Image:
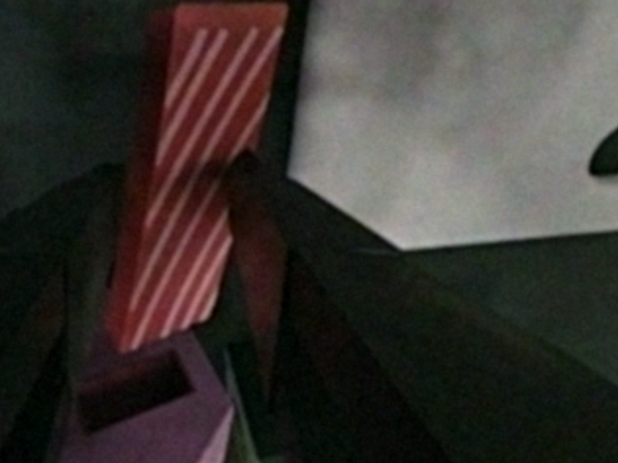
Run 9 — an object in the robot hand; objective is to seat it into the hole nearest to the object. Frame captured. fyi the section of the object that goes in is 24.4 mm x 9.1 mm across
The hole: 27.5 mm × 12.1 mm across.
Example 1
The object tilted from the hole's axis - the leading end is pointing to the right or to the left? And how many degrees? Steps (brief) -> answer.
Leading end at [158, 321]
50 mm back along its center line: [194, 143]
If it were straight, that would be at [176, 138]
The difference has a component of 17.4 px to the right
At about 5.07 px/mm, that's 17.4 / 5.07 = 3.4 mm
Its rear end leans asin(3.4 / 50) = 4° that way, so its leading end points to the left
Answer: Left, 4°

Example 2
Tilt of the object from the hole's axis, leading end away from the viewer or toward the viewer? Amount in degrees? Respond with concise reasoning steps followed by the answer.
If it were straight, the object would be seen about 40° from end-on
It's seen about 40° from end-on
Its rear end leans 40 - 40 = 0°
Answer: 0°

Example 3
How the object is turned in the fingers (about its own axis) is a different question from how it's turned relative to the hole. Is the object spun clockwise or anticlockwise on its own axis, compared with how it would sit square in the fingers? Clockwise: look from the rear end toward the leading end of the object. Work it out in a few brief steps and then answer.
Across its leading end, its midline runs from [111, 339] to [199, 304]
Square in the fingers, that would run from [107, 313] to [208, 328]
So it's rolled about 33° anticlockwise
Answer: Anticlockwise

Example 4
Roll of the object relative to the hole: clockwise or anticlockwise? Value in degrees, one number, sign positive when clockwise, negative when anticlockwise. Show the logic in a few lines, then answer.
Across its leading end, its midline runs from [111, 339] to [199, 304]
Matched to the hole, that would run from [109, 334] to [202, 308]
So it's rolled about 6° anticlockwise
Answer: -6

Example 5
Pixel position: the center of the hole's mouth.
[134, 388]

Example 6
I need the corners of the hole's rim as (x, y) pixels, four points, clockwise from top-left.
[75, 384], [172, 350], [193, 391], [88, 433]

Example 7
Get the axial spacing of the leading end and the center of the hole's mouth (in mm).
22.1 mm

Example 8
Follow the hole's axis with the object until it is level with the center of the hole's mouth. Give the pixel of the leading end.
[151, 383]
